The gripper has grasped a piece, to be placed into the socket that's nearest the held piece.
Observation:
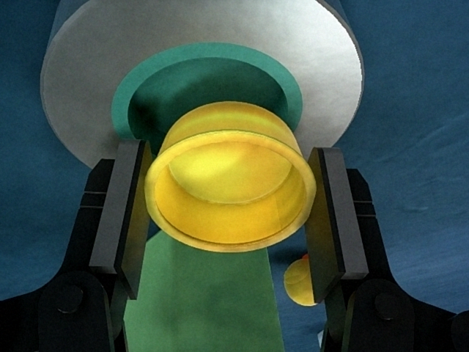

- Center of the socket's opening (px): (209, 121)
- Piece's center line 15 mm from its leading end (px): (230, 192)
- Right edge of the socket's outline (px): (287, 113)
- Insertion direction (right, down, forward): [-0.10, -0.83, 0.54]
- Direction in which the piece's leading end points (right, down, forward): [-0.01, -0.68, 0.73]
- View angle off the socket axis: 49 degrees
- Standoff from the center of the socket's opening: 5.4 mm
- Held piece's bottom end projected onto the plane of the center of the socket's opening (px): (228, 143)
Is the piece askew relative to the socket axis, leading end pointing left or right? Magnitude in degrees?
Right, 5 degrees
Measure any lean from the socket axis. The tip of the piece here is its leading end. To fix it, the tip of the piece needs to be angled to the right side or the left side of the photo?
It needs to be angled to the left side.
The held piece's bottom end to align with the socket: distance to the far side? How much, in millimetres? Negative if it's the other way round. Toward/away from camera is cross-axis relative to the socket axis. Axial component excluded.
-11.5
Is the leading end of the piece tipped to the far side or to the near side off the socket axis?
Far side
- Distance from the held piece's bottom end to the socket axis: 12.5 mm
